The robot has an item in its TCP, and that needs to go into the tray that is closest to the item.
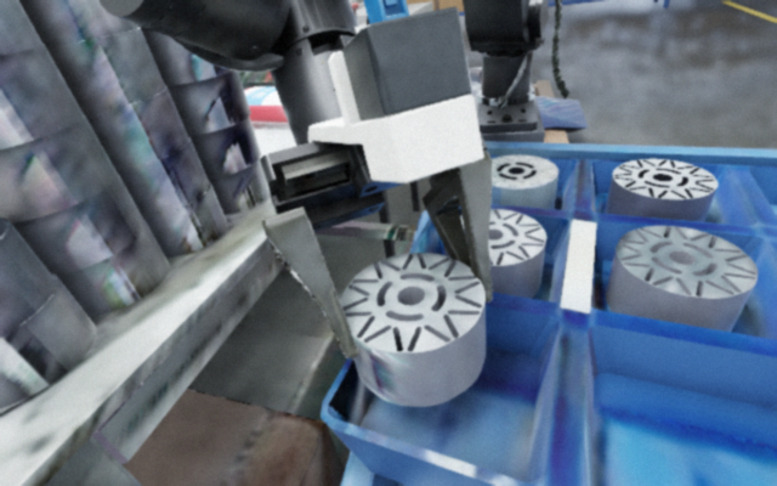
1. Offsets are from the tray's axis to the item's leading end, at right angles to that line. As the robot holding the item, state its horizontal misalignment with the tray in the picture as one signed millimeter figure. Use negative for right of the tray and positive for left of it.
+17.0 mm
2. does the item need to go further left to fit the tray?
no
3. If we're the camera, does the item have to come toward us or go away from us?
toward us
